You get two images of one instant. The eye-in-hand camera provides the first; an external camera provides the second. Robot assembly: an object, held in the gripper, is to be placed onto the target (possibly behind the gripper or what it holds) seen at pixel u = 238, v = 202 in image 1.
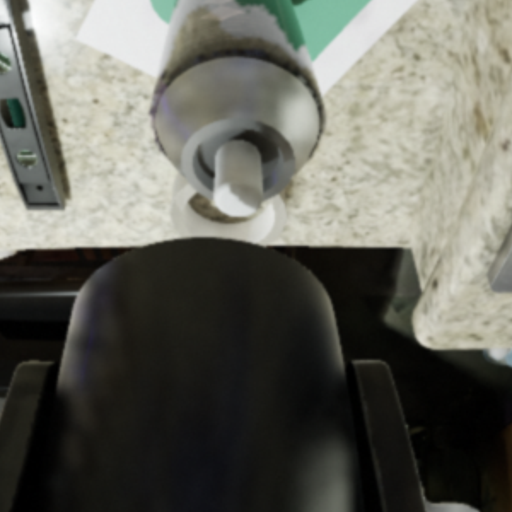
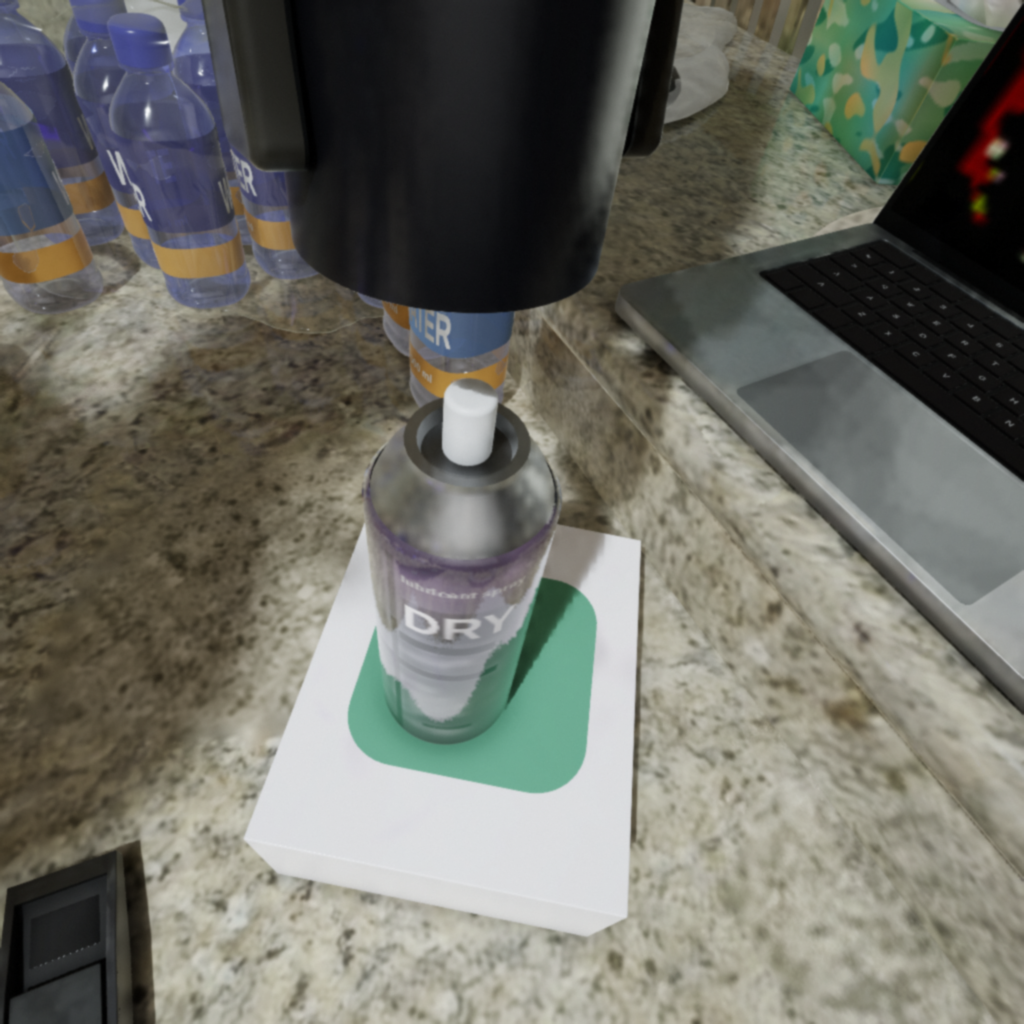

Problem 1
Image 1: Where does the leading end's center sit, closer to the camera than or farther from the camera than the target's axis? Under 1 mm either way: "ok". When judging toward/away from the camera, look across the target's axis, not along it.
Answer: ok
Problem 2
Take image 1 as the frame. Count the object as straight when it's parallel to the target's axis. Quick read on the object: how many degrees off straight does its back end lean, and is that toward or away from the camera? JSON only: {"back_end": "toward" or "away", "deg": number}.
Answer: {"back_end": "toward", "deg": 6}
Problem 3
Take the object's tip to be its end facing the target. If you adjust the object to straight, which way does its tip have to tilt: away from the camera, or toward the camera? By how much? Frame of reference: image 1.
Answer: Toward the camera, 6 degrees
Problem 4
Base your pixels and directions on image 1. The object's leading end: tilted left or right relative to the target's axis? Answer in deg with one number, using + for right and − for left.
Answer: -3
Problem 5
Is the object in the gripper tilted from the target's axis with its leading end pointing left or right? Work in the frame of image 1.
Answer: left
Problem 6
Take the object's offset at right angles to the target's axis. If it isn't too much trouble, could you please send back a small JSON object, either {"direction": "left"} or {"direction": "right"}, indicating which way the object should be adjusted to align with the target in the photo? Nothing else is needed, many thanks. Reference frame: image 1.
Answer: {"direction": "right"}
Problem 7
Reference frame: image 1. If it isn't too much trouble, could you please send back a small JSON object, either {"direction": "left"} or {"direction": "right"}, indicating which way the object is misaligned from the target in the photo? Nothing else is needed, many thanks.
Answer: {"direction": "left"}
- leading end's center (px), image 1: (202, 333)
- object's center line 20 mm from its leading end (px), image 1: (202, 426)
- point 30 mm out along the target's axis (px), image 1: (237, 306)
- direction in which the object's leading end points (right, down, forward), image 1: [0.06, -0.77, 0.63]
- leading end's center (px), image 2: (449, 240)
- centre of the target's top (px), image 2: (471, 393)
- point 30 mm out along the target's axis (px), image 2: (482, 268)
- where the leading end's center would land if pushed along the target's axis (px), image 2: (443, 400)
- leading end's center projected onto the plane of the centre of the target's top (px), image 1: (211, 202)
